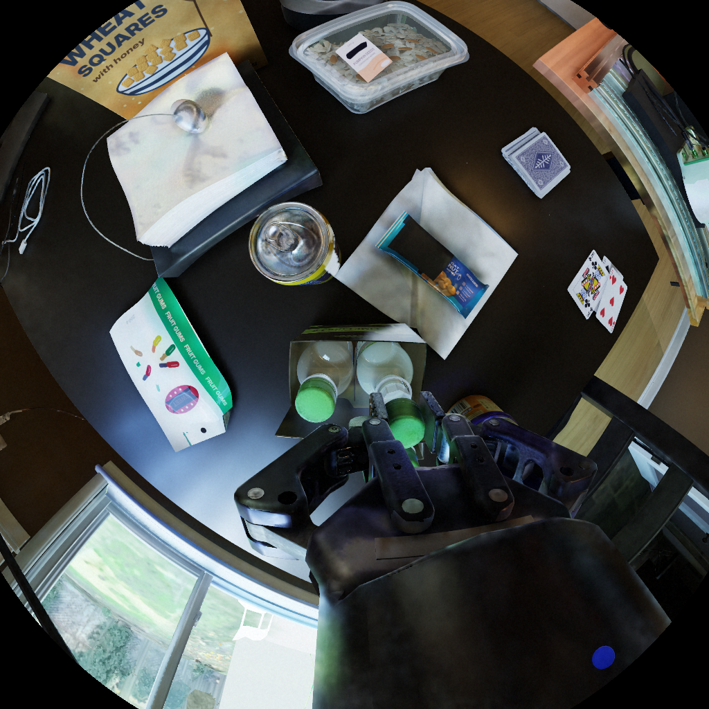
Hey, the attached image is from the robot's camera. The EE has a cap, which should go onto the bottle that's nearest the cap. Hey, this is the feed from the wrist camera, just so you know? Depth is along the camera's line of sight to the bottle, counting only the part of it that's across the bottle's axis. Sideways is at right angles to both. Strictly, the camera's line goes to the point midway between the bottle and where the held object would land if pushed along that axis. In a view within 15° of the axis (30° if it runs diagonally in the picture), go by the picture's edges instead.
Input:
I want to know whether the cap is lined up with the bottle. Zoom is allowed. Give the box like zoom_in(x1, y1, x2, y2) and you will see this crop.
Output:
zoom_in(340, 360, 440, 460)
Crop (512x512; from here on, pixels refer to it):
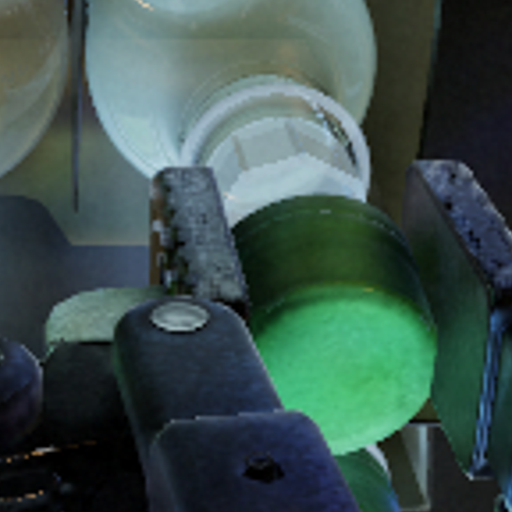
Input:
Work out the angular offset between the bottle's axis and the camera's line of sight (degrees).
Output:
26°
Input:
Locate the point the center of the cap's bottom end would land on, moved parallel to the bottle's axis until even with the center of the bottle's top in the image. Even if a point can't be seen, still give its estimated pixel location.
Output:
(297, 254)
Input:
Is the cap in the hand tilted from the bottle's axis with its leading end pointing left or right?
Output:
right
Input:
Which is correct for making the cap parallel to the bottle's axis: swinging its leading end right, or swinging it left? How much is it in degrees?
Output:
left, 3°
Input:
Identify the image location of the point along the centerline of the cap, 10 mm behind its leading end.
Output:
(321, 335)
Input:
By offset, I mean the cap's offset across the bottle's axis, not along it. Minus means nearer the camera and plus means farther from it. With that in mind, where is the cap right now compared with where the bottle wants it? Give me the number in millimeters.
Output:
+3.2 mm
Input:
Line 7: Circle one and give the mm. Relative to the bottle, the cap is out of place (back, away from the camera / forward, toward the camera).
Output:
Back, away from the camera, 3.2 mm
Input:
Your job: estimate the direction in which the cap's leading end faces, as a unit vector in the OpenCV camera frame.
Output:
[-0.01, -0.39, 0.92]
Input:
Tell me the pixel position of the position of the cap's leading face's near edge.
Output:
(277, 199)
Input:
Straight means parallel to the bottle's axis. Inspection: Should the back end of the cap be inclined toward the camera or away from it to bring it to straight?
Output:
The back end should be inclined 8° toward the camera.
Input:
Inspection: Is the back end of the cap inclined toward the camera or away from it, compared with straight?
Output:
The back end is inclined 8° away from the camera.
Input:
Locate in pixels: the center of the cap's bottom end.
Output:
(308, 285)
